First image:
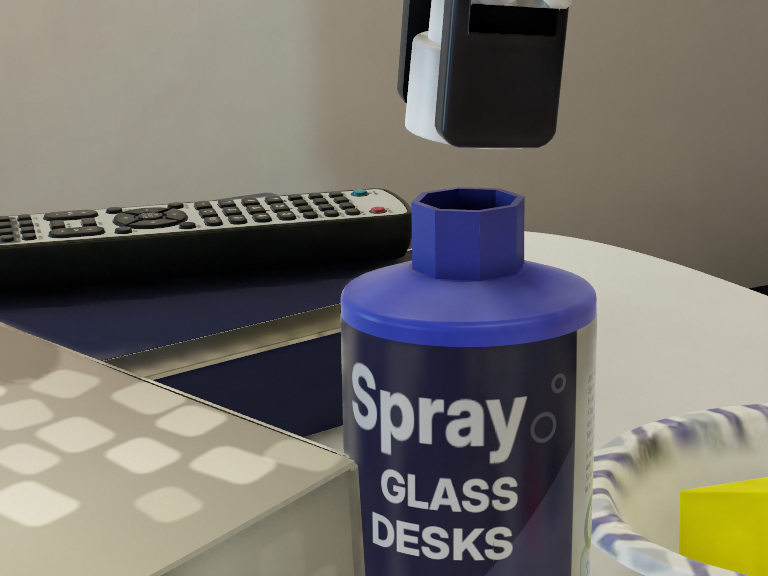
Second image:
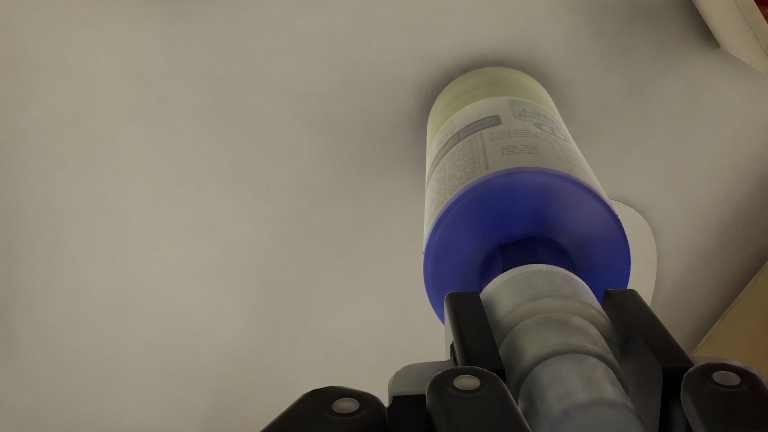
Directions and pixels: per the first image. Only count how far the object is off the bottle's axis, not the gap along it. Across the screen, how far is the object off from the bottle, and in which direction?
1.6 mm to the right

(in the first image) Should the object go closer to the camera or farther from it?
Closer

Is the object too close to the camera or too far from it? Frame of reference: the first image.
Too far

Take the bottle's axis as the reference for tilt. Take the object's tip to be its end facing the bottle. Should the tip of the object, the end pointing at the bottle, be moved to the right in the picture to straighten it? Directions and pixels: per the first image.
Yes

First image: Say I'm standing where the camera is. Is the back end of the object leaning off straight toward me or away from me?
Toward
